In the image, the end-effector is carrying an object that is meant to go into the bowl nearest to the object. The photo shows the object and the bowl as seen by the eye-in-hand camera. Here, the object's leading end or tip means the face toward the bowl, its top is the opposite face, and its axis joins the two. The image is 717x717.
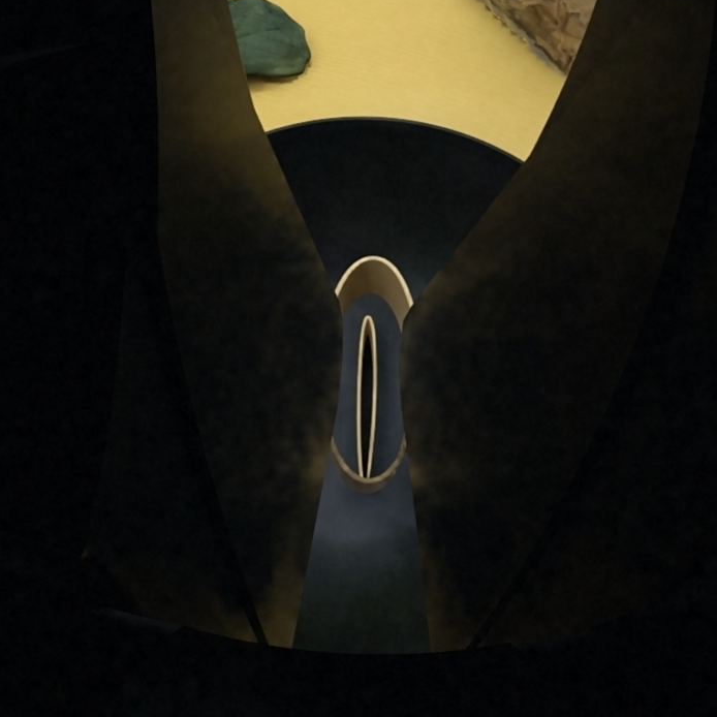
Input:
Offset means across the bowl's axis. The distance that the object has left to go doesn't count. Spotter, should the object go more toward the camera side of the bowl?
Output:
No
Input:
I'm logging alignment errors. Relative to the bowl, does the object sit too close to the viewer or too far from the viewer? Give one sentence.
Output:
It sits too close to the viewer.
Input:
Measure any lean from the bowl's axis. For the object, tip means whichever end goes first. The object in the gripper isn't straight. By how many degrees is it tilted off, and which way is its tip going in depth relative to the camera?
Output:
6°, tip toward the camera
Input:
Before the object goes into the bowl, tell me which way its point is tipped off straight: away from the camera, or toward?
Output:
Toward
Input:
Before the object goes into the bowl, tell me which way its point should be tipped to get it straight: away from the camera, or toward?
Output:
Away
